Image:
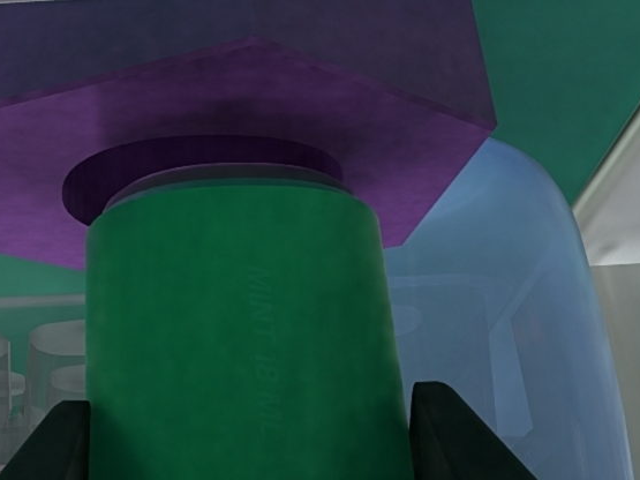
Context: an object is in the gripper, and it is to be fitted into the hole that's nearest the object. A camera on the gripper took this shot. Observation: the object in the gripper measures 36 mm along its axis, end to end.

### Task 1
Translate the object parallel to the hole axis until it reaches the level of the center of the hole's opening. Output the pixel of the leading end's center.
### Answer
[225, 169]

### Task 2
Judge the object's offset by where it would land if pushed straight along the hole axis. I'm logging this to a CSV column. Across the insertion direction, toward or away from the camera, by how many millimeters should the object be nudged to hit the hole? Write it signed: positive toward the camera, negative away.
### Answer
-5.8

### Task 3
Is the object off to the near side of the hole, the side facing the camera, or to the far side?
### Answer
near

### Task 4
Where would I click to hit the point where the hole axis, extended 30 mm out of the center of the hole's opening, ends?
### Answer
[219, 470]

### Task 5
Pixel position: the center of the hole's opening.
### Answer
[202, 192]

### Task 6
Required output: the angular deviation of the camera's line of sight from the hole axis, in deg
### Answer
67

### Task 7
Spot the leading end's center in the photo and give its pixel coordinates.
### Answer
[227, 200]
